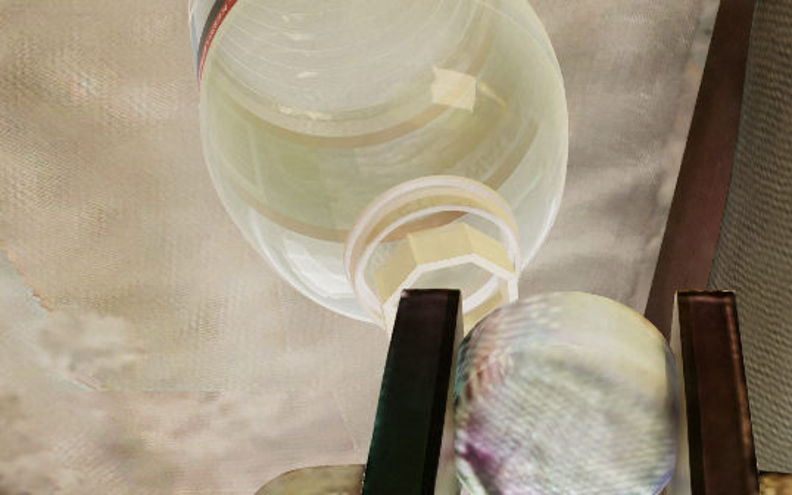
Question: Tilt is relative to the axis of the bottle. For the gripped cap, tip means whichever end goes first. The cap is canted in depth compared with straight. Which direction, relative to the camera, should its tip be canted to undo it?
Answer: Toward the camera

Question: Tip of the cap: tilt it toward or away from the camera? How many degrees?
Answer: Toward, 13°

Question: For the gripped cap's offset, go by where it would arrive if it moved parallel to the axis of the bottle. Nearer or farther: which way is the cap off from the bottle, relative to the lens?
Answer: Nearer

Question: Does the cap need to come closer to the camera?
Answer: No.

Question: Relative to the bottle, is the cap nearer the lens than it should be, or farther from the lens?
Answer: Nearer

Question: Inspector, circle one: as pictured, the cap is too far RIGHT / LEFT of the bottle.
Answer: Right

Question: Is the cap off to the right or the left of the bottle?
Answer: It's off to the right.

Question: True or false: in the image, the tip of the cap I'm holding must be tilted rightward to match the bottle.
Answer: False

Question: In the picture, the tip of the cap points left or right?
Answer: right
